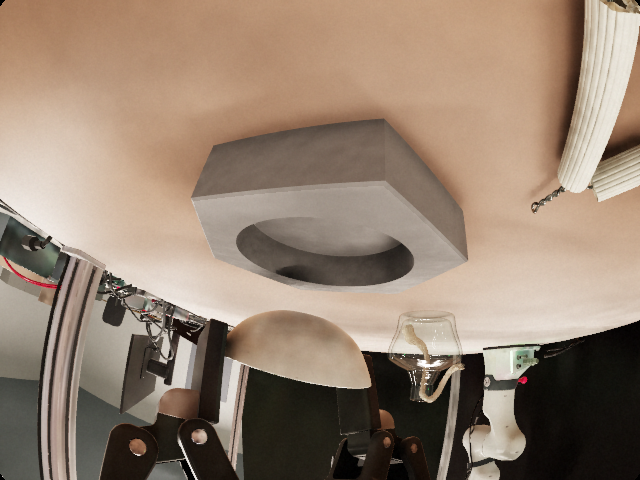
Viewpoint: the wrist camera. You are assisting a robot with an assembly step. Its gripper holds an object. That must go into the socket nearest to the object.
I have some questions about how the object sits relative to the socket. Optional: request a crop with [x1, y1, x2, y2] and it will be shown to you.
[170, 130, 460, 420]
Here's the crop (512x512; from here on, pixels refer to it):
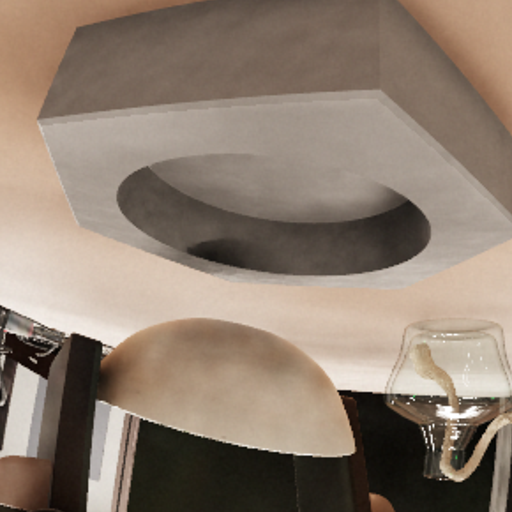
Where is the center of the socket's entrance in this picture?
[271, 232]
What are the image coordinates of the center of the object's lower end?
[239, 327]
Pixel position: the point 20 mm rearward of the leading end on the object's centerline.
[220, 405]
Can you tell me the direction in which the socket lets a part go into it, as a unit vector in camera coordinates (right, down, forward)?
[0.13, -0.90, 0.41]
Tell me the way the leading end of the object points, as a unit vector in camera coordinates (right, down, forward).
[0.21, -0.90, 0.39]
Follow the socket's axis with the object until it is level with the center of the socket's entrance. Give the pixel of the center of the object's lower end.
[248, 265]
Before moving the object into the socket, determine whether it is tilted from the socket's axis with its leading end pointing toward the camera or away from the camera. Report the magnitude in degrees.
Toward, 1.1°
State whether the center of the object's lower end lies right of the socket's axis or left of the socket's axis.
Left
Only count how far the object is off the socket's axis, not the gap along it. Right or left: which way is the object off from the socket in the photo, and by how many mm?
Left, 4 mm
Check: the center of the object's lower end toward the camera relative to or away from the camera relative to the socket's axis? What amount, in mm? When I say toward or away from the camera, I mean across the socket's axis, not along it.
Away, 28 mm
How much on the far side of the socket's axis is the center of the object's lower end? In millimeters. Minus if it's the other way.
28
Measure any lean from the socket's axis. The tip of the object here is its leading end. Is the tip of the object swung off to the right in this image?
Yes.
